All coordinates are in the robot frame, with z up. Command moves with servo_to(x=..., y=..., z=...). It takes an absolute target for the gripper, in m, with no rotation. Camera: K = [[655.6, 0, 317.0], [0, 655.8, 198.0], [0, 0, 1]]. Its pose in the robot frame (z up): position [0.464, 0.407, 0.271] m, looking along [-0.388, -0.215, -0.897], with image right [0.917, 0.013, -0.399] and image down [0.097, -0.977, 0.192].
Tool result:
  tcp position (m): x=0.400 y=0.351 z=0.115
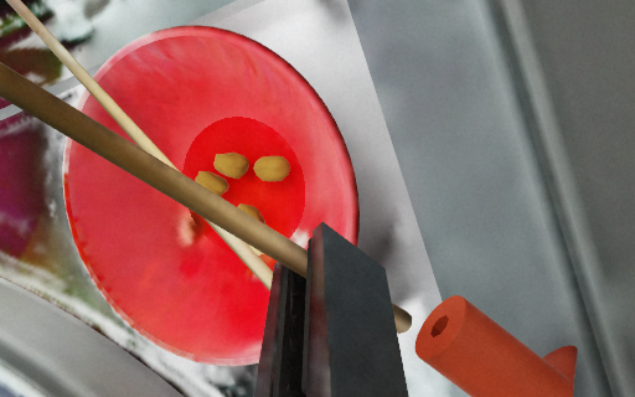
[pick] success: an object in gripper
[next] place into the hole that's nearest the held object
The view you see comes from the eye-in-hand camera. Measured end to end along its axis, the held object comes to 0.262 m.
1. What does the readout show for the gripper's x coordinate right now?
0.400 m

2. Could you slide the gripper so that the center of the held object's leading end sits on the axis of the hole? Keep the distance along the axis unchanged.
servo_to(x=0.400, y=0.355, z=0.109)
